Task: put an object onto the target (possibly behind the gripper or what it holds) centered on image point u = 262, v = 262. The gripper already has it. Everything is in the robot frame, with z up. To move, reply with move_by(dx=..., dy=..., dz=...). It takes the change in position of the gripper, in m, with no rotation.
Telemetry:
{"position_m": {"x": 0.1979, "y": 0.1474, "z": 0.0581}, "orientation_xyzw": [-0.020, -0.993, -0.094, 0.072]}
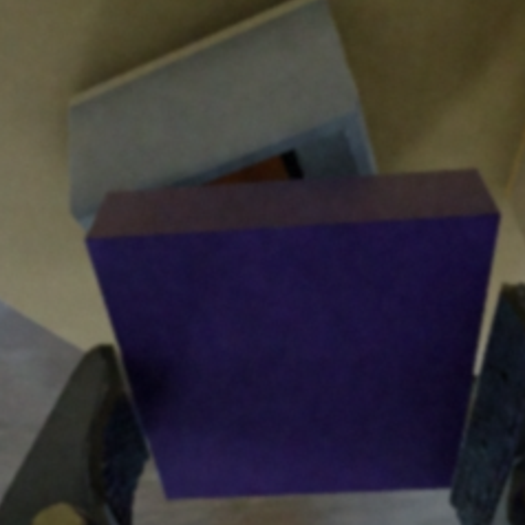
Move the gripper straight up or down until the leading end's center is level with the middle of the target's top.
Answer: move_by(dx=0.0000, dy=0.0000, dz=-0.0180)
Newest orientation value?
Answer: [-0.020, -0.993, -0.094, 0.072]
